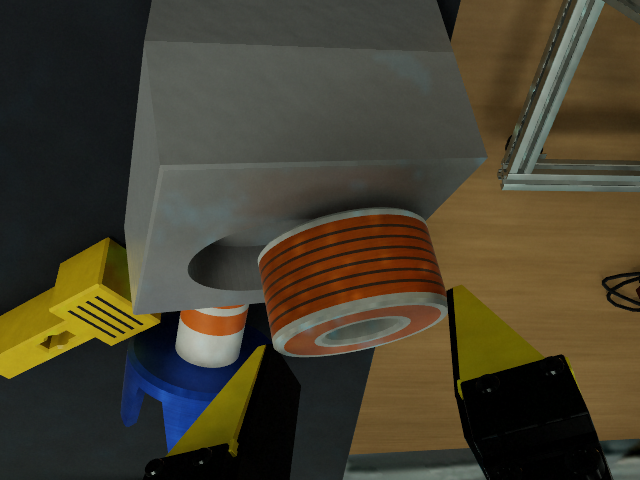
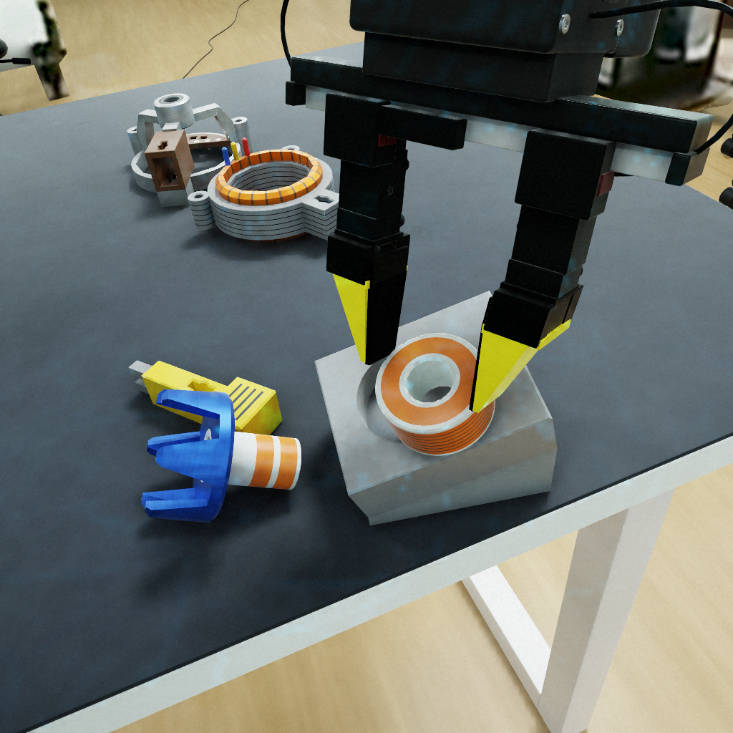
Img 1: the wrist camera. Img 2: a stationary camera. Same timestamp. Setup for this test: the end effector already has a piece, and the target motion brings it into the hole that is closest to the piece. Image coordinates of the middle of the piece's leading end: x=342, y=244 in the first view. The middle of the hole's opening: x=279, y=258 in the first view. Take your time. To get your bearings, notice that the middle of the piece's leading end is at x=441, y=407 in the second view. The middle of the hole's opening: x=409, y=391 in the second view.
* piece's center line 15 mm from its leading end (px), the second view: x=433, y=390
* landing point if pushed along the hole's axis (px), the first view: x=340, y=238
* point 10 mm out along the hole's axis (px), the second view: x=403, y=380
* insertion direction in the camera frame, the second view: [0.30, 0.51, 0.81]
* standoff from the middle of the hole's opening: 2 mm

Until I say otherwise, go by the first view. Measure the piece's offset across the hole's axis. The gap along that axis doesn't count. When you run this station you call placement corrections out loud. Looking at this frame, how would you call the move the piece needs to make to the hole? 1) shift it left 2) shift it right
1

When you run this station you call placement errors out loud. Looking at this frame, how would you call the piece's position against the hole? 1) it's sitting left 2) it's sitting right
2

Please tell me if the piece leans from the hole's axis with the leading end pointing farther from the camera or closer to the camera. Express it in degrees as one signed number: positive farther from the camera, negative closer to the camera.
-0.4
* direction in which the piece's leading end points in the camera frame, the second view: [0.30, 0.50, 0.81]
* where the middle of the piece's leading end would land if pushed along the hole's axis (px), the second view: x=442, y=409
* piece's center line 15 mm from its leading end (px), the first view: x=355, y=299

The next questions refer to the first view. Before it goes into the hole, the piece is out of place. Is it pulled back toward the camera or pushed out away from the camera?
Pulled back

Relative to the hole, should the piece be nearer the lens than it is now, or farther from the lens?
Farther

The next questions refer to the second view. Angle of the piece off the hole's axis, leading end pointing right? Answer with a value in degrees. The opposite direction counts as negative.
0.2
